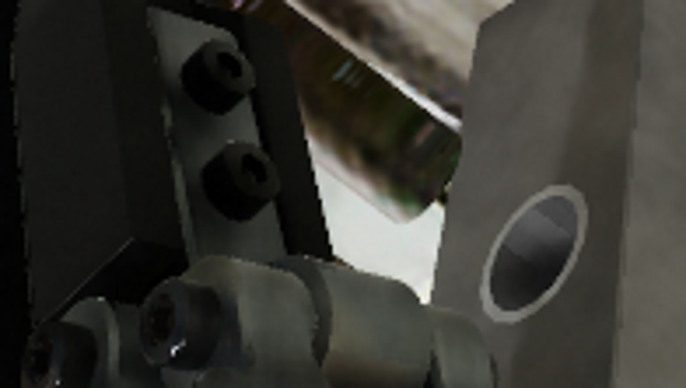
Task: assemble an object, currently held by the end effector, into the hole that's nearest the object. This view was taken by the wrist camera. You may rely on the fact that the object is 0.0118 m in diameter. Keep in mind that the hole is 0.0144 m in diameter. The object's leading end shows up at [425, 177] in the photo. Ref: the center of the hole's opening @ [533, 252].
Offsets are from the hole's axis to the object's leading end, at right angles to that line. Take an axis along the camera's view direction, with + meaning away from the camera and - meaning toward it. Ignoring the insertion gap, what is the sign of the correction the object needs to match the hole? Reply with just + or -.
+
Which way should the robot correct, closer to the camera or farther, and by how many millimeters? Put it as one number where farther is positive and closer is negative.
+3.1 mm
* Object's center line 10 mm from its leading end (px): [356, 125]
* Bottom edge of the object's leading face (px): [393, 223]
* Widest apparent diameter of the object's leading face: 110 px
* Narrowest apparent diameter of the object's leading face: 43 px
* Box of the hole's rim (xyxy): [488, 195, 578, 311]
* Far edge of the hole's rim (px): [506, 233]
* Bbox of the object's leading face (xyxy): [390, 130, 462, 225]
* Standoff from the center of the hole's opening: 1.80 cm
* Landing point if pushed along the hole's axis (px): [544, 262]
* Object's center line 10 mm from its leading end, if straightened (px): [357, 128]
